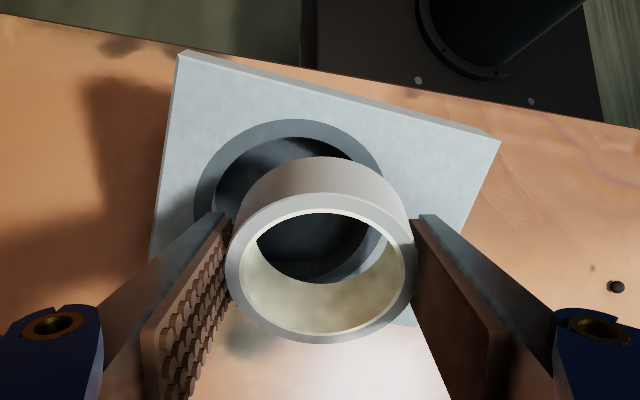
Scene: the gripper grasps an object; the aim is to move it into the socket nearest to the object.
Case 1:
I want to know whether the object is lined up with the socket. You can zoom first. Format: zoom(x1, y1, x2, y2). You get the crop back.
zoom(160, 20, 530, 390)
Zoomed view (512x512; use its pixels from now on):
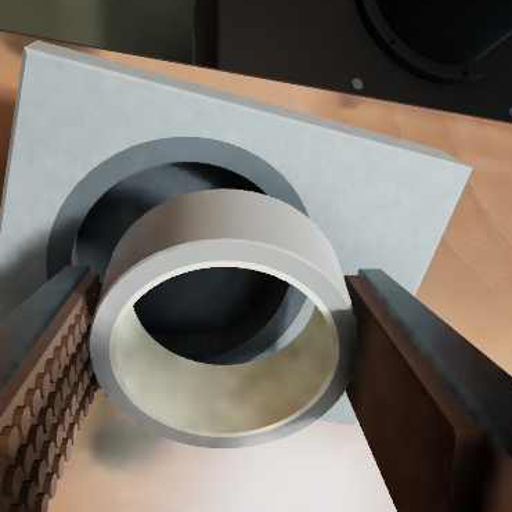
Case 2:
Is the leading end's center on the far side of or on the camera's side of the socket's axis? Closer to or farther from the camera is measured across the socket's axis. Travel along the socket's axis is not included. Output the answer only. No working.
Far side
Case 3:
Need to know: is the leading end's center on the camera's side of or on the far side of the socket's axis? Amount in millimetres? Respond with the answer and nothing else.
2 mm to the far side
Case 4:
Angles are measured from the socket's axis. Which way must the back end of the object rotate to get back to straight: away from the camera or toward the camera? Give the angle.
Toward the camera, 5°
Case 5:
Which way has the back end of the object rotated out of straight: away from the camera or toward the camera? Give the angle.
Away from the camera, 5°
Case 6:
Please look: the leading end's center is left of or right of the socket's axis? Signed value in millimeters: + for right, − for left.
7
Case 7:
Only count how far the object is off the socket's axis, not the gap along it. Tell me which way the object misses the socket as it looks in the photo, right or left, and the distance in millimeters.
Right, 7 millimeters
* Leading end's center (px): [223, 294]
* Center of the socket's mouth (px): [184, 269]
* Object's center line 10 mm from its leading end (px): [224, 326]
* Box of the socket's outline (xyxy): [71, 162, 293, 361]
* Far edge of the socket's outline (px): [206, 359]
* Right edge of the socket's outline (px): [292, 245]
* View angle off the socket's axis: 26°
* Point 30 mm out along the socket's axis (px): [198, 349]
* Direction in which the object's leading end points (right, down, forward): [0.00, -0.51, 0.86]
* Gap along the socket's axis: 11 mm
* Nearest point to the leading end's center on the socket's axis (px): [189, 294]
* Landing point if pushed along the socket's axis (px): [216, 270]
